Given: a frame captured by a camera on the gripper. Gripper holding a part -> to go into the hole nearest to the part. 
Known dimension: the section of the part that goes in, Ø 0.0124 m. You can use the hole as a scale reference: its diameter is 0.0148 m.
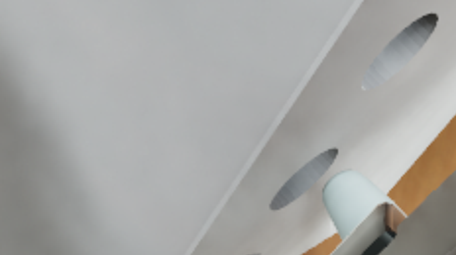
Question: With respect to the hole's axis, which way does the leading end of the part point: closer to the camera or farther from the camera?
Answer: Farther
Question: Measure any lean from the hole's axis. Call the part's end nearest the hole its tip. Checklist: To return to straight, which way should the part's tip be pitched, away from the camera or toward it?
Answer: The tip should be pitched 18.9° toward the camera.
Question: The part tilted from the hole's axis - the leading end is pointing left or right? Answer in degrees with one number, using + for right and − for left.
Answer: 5.3
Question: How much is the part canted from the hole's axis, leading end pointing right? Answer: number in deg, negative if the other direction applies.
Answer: 5.3
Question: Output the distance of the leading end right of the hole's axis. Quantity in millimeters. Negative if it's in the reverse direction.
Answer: 4
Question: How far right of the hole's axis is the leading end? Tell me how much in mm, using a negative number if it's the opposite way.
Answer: 4
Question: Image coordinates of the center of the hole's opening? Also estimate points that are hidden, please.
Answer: [304, 179]
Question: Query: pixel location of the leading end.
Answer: [338, 182]
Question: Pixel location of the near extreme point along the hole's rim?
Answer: [296, 172]
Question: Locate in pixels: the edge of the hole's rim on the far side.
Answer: [311, 186]
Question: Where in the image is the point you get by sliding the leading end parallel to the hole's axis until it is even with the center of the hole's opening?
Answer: [321, 164]
